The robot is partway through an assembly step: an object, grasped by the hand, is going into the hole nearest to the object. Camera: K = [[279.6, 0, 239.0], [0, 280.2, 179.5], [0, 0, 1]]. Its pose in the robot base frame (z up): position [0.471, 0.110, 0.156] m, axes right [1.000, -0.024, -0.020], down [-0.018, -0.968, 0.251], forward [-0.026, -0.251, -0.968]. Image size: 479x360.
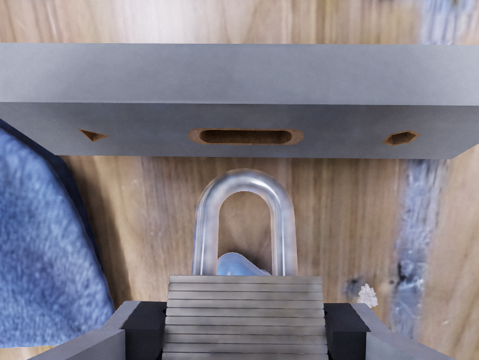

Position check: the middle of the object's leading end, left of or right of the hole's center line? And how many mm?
0 mm

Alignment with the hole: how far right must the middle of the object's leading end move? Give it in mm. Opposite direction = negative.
0

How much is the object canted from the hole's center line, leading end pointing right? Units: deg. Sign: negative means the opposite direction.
0

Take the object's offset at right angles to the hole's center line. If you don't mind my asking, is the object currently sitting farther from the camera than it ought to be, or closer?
closer

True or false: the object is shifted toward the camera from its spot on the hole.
True

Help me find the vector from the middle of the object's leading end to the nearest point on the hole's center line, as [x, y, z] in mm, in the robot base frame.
[0.1, -1.6, -2.4]

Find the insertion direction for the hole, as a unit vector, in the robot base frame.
[0.02, 0.83, -0.56]

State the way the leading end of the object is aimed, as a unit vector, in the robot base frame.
[0.02, 0.82, -0.58]
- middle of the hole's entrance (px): (245, 137)
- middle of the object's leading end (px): (244, 169)
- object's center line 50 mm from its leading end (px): (244, 325)
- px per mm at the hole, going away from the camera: 1.3
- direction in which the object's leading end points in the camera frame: [0.01, -0.94, 0.35]
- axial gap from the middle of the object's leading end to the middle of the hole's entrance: 14 mm
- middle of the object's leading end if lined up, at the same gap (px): (245, 172)
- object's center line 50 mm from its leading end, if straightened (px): (243, 325)
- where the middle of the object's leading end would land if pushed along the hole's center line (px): (245, 133)
